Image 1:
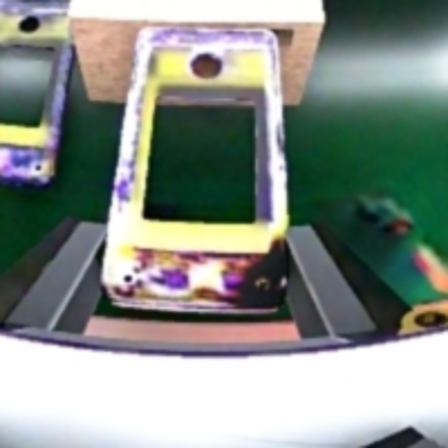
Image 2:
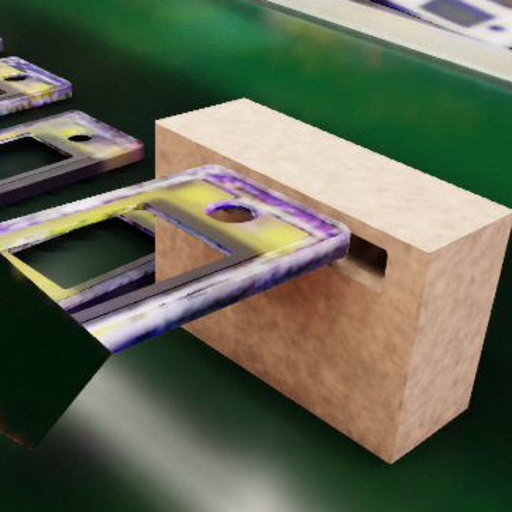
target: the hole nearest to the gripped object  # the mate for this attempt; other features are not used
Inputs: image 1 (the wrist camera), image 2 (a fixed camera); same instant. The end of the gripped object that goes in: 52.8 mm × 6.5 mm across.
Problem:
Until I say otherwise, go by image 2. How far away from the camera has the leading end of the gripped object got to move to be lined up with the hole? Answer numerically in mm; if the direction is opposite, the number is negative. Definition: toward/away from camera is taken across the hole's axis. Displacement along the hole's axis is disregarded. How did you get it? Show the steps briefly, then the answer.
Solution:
Image 2: leading end at (281, 204), hole at (298, 228)
Image 1: leading end at (207, 33), hole at (219, 38)
Let g be the gap along the axis, d the offset away from image 2's camera, and s the offset downward in image 2
s ≈ -7.2 mm
In image 2 it looks 1.7 mm out along the axis: 0.74 g + 0.67 d + 0.01 s = 1.7
In image 1 it looks -4.6 mm across the axis (right is positive): -0.84 d + 0.55 s = -4.6
Solving: g = 1.7 mm, d = 0.8 mm
Answer: -0.8

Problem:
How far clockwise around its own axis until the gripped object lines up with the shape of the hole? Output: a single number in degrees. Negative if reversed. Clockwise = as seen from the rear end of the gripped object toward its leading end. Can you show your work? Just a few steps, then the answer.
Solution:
Across its leading end, its midline runs from (281, 216) to (282, 193)
Matched to the hole, that would run from (280, 216) to (283, 193)
So it's rolled about 1° counterclockwise
Answer: 1

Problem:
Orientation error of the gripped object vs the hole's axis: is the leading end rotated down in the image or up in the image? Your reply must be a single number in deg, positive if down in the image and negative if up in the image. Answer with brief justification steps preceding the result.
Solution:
Leading end at (281, 204)
50 mm back along its center line: (121, 259)
If it were straight, that would be at (124, 263)
The difference has a component of 5.1 px up in the image
At about 4.53 px/mm, that's 5.1 / 4.53 = 1.1 mm
Its rear end leans asin(1.1 / 50) = 1° that way, so its leading end points down in the image
Answer: 1

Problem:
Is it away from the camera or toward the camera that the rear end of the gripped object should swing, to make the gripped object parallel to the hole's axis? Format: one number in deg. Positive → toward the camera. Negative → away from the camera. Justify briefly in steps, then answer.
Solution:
Leading end at (281, 204)
50 mm back along its center line: (121, 259)
If it were straight, that would be at (124, 263)
The difference has a component of 2.1 px away from the camera
At about 2.35 px/mm, that's 2.1 / 2.35 = 0.9 mm
Its rear end leans asin(0.9 / 50) = 1° that way, so its leading end points toward the camera
Answer: 1

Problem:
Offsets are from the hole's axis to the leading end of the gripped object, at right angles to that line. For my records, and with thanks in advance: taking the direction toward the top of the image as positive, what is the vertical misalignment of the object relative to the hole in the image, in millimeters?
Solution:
+7.2 mm
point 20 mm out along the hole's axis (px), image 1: (220, 80)
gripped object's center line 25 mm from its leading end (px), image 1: (205, 87)
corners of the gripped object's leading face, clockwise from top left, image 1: (142, 25), (273, 28), (271, 38), (143, 35)
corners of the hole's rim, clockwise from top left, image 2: (223, 170), (388, 251), (381, 293), (221, 209)
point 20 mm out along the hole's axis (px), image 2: (242, 251)
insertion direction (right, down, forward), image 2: [0.70, -0.35, 0.63]
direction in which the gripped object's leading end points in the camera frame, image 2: [0.72, -0.33, 0.61]
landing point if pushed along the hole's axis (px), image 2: (286, 203)
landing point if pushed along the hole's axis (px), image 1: (207, 29)

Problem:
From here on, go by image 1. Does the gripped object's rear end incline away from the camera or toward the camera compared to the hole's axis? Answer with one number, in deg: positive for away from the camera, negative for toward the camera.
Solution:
-1
